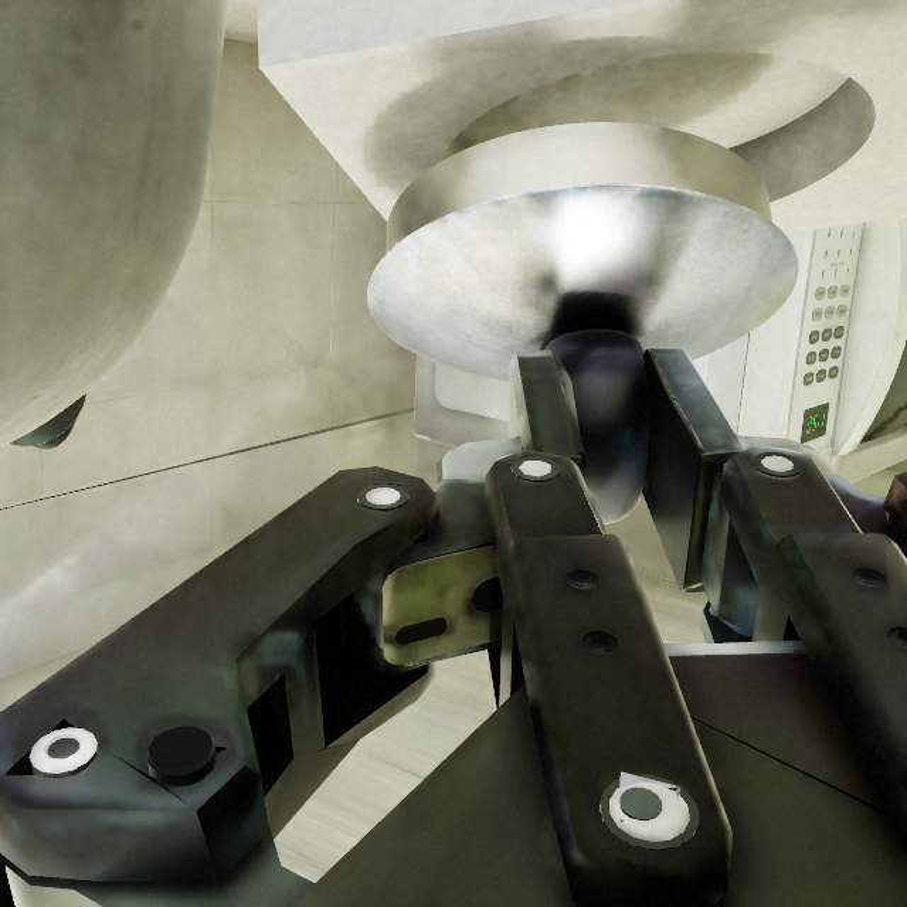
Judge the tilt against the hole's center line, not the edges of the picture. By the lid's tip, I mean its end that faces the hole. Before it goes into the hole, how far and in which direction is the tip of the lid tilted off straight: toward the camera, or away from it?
9.9° away from the camera
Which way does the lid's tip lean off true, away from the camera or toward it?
Away
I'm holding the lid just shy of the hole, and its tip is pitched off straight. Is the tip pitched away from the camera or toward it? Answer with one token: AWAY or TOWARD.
AWAY
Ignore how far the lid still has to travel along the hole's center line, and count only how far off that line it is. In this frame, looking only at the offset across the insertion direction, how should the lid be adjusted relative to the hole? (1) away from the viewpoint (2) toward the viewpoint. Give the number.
1
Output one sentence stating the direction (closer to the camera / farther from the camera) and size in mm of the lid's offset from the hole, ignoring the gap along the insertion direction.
The lid is 10 mm closer to the camera.
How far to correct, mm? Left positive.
-15 mm
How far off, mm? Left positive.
15 mm
